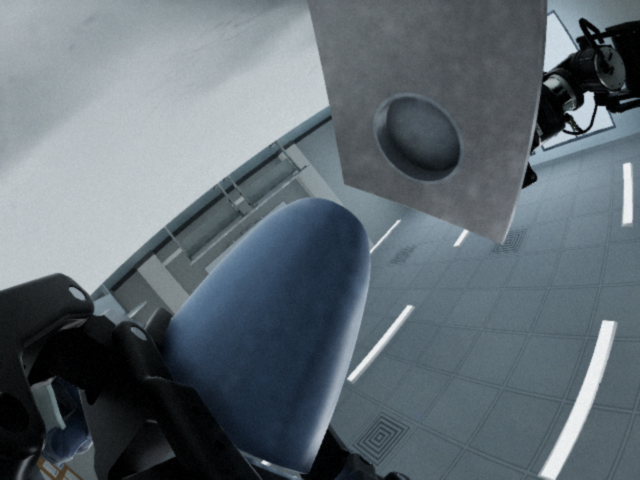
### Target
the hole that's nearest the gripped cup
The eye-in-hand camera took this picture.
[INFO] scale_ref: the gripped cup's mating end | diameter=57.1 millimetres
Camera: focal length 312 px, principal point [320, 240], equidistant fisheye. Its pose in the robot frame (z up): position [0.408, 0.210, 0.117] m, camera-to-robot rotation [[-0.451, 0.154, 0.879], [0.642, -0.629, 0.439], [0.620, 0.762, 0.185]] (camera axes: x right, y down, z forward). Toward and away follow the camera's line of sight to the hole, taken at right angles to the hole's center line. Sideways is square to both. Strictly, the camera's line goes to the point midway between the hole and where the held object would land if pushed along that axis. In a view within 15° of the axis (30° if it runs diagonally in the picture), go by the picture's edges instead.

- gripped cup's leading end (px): [326, 231]
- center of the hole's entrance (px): [416, 140]
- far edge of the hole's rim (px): [392, 163]
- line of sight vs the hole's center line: 39 degrees
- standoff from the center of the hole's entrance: 86.4 mm
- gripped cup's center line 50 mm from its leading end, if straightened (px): [258, 297]
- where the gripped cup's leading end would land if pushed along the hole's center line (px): [405, 154]
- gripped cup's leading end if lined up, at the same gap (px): [334, 219]
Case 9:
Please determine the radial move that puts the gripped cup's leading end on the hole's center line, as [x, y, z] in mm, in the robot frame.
[-14.3, 0.0, -4.6]
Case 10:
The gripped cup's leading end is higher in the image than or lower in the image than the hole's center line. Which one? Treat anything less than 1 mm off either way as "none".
lower
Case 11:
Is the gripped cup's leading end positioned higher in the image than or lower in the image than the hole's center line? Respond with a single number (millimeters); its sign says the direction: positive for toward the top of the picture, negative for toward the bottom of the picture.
-1.7
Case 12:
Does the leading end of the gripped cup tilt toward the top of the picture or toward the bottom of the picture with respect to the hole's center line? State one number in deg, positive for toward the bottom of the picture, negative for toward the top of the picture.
-13
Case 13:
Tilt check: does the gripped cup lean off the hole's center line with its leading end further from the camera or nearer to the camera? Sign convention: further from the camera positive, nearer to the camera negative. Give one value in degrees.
12
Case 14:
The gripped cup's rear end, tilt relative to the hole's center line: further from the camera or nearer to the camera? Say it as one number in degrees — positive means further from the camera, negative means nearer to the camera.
-12
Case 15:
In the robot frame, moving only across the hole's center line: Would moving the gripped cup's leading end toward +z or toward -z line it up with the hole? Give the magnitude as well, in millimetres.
-z, 4.6 mm
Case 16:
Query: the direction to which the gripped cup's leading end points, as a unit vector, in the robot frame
[0.25, 0.95, -0.18]
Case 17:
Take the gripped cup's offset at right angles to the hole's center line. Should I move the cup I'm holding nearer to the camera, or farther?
I should move it nearer.
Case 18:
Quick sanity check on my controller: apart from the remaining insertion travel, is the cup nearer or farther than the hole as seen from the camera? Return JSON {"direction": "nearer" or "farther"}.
{"direction": "farther"}
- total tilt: 18 degrees
